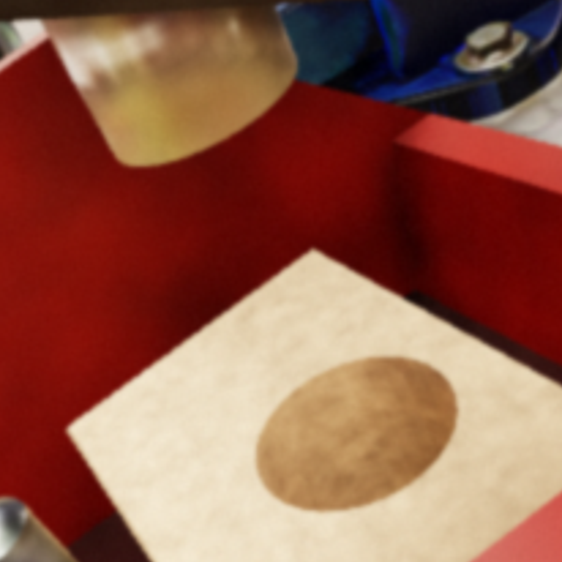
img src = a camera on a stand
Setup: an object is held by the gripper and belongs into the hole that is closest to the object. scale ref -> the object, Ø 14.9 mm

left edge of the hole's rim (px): (257, 473)
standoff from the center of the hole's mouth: 29.7 mm
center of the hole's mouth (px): (351, 429)
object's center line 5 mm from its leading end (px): (173, 43)
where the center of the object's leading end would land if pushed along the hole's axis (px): (340, 385)
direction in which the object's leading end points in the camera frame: [0.44, 0.68, 0.59]
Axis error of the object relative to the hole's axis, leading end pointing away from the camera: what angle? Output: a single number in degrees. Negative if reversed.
+1
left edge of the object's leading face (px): (113, 153)
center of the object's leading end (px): (202, 105)
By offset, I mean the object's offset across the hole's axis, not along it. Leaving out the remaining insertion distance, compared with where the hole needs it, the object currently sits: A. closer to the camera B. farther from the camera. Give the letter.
B
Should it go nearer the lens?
Yes
